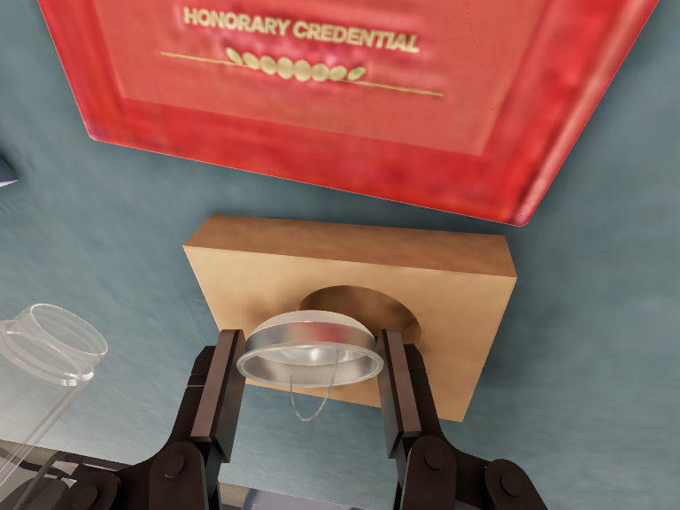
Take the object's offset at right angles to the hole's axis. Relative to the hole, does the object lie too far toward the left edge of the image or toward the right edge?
It lies too far toward the left edge.
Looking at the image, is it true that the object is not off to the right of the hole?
Yes
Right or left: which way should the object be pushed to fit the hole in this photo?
It should be pushed to the right.
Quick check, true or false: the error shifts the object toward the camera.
True
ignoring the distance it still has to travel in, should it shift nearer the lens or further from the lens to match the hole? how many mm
further from the lens, 5.8 mm
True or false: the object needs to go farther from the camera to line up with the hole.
True
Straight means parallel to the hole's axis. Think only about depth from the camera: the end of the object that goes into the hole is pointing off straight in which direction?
Toward the camera
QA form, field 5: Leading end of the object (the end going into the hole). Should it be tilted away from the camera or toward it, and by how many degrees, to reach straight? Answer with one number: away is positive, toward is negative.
15°
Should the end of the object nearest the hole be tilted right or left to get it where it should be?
right
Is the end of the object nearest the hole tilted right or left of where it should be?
left
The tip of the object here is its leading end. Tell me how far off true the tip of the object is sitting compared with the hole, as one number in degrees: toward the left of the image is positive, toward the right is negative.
16°
